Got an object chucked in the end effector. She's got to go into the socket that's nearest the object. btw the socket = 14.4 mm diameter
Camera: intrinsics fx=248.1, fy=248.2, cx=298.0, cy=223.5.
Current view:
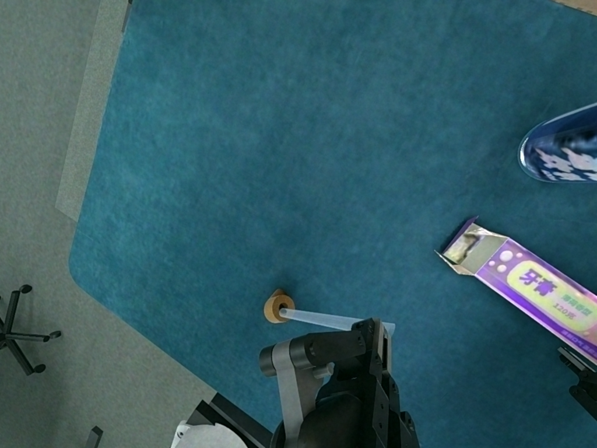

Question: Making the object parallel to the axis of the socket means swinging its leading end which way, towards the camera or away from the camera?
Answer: Towards
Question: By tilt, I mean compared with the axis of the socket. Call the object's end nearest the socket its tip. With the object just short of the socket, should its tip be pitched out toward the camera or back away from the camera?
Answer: Out toward the camera
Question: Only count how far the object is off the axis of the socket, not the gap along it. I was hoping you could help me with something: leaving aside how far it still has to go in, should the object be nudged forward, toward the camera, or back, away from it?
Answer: back
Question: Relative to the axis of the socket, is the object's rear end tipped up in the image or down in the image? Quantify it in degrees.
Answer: 8° down
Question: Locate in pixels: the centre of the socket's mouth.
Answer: (283, 308)
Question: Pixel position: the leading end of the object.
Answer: (282, 312)
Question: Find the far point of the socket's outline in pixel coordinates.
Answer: (288, 307)
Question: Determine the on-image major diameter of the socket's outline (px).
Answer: 11
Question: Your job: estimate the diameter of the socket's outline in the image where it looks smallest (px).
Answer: 9
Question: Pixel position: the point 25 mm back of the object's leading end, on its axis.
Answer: (291, 314)
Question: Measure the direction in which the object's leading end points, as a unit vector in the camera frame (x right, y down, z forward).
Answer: [-0.47, 0.23, 0.85]
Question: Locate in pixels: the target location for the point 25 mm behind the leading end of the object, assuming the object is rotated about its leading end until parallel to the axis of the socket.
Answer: (292, 310)
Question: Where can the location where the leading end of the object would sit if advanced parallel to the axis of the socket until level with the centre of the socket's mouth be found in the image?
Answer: (279, 313)
